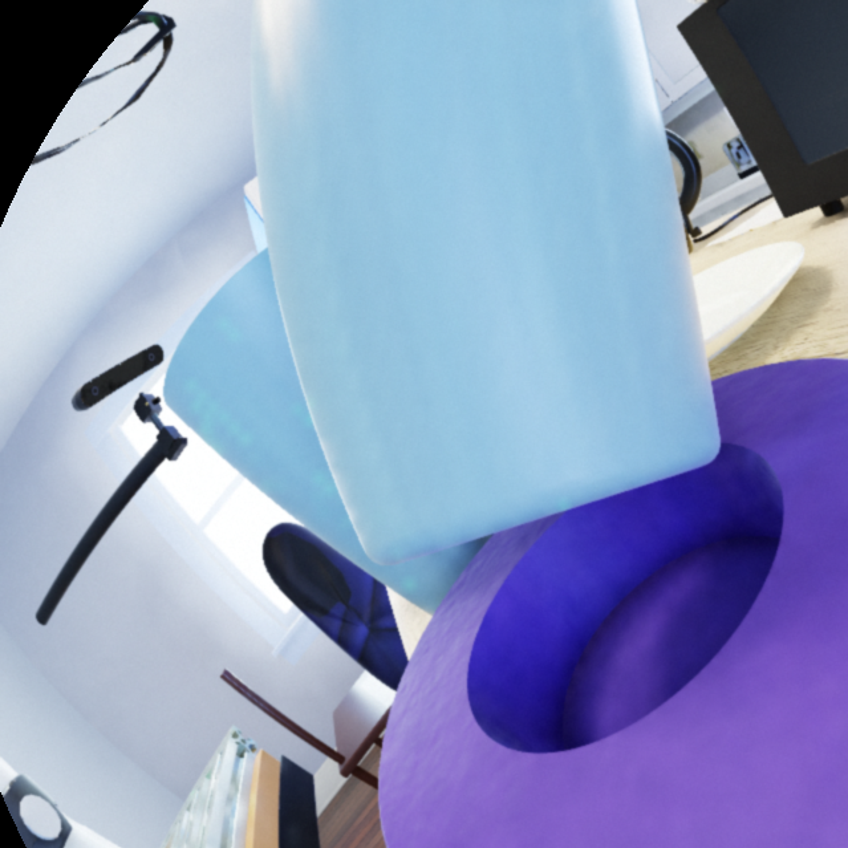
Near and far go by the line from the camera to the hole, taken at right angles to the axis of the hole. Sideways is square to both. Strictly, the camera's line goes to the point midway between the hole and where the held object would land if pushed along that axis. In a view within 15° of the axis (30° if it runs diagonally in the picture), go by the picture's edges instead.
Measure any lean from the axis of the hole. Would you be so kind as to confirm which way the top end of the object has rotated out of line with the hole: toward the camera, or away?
Away

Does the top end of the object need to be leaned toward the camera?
Yes

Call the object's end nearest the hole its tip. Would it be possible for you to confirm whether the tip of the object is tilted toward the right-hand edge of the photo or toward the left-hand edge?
It is tilted toward the left-hand edge.
